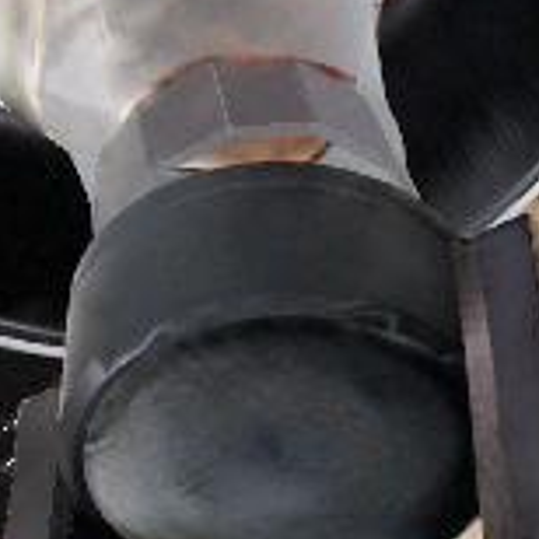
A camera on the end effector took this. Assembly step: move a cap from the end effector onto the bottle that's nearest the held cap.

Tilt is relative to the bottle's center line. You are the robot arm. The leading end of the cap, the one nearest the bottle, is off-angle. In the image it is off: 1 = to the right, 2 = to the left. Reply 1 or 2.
1
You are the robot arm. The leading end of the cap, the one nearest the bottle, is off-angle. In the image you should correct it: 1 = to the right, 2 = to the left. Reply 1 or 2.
2
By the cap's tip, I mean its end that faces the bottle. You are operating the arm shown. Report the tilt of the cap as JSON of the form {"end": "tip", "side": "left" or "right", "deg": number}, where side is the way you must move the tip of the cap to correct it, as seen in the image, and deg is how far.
{"end": "tip", "side": "left", "deg": 9}
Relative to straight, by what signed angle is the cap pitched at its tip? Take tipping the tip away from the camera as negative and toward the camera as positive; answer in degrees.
+10°
